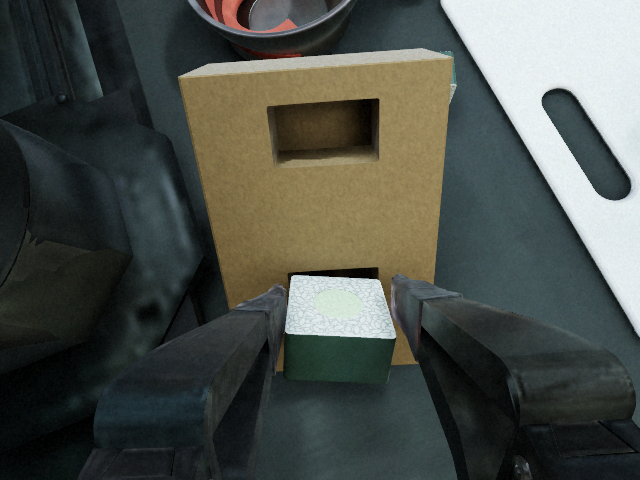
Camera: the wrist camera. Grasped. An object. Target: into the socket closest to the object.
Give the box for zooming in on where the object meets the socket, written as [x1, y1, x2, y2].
[230, 200, 420, 390]
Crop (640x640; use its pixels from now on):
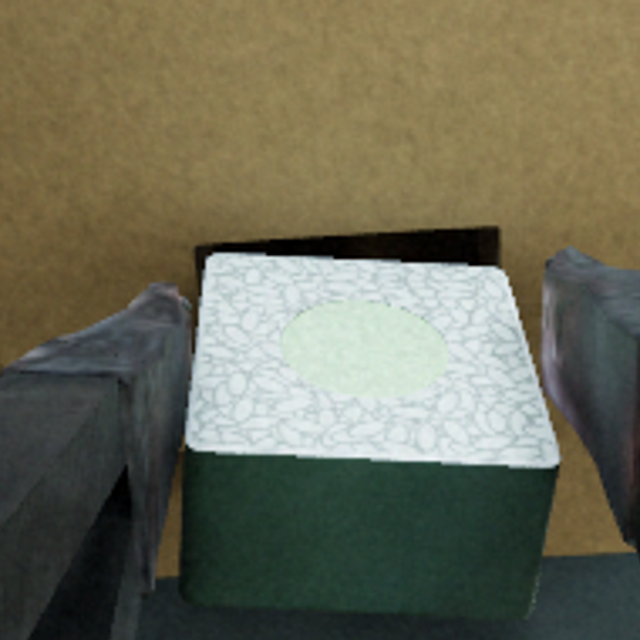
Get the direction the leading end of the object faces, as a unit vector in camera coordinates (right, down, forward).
[-0.01, -0.44, 0.90]
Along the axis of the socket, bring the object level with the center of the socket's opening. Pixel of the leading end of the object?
(348, 317)
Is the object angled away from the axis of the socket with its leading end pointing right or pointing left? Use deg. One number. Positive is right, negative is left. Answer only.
0
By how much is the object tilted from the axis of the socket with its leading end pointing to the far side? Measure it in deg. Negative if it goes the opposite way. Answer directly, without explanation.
3
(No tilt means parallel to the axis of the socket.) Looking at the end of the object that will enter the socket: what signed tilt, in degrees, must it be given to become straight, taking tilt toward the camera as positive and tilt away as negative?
3°
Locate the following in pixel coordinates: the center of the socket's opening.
(350, 307)
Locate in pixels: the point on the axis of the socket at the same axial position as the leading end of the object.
(351, 319)
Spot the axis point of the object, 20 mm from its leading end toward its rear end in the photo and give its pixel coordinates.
(356, 431)
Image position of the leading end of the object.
(349, 330)
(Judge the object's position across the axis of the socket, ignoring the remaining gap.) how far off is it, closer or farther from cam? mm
farther, 1.6 mm
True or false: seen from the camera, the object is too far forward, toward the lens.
False
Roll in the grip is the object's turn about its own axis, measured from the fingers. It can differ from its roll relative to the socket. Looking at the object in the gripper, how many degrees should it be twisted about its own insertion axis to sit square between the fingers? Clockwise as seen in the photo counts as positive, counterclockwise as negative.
-7°
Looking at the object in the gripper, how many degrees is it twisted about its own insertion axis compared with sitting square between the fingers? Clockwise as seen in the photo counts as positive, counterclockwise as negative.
7°
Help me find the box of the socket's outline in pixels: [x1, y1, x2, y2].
[192, 225, 500, 384]
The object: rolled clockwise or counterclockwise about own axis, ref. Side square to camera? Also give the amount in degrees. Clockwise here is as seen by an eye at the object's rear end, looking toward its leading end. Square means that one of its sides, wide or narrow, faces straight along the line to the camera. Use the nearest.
8° clockwise
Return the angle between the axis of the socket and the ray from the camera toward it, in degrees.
36
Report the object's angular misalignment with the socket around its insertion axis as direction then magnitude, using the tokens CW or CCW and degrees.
CW 8
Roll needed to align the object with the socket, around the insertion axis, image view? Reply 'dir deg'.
ccw 8
